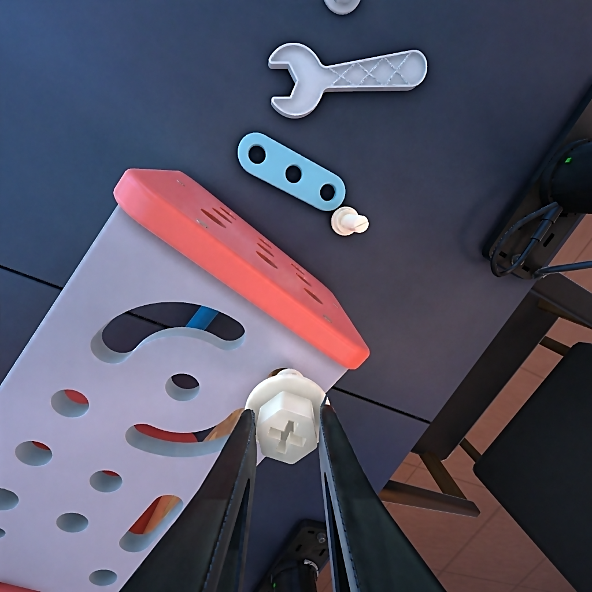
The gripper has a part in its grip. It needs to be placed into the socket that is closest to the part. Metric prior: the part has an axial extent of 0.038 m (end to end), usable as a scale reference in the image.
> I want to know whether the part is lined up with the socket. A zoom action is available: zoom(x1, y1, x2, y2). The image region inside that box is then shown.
zoom(230, 290, 410, 470)
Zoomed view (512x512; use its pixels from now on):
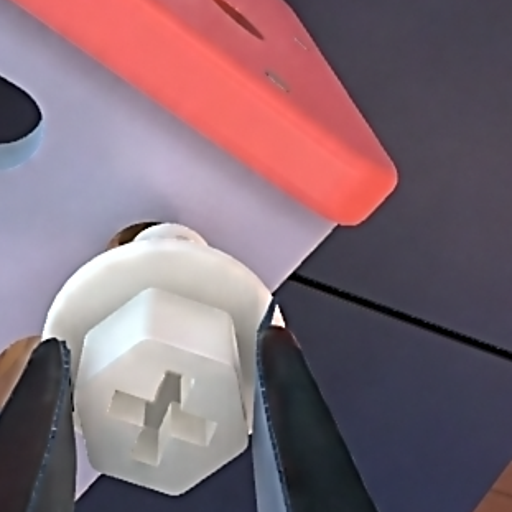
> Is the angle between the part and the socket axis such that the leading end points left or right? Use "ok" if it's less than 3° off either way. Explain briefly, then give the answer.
Leading end at (167, 255)
30 mm back along its center line: (160, 375)
If it were straight, that would be at (189, 394)
The difference has a component of 25.3 px left
At about 7.74 px/mm, that's 25.3 / 7.74 = 3.3 mm
Its back end leans asin(3.3 / 30) = 6° that way, so its leading end points right
Final answer: right
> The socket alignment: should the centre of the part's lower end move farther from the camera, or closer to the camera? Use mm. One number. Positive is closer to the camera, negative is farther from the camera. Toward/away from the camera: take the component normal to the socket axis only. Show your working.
Leading end at (167, 255), socket at (147, 261)
Gap along the axis ≈ 4.4 mm
Pushed straight in, it lands at (164, 240)
Its miss has a component of 17.9 px closer to the camera
Scale that way ≈ 4.91 px/mm
Offset = 17.9 / 4.91 = 3.6 mm
Final answer: -3.6
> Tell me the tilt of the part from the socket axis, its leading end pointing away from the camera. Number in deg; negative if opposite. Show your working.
Leading end at (167, 255)
30 mm back along its center line: (160, 375)
If it were straight, that would be at (189, 394)
The difference has a component of 21.6 px closer to the camera
At about 6.1 px/mm, that's 21.6 / 6.1 = 3.5 mm
Its back end leans asin(3.5 / 30) = 7° that way, so its leading end points farther from the camera
Final answer: +7
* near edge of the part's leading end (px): (163, 219)
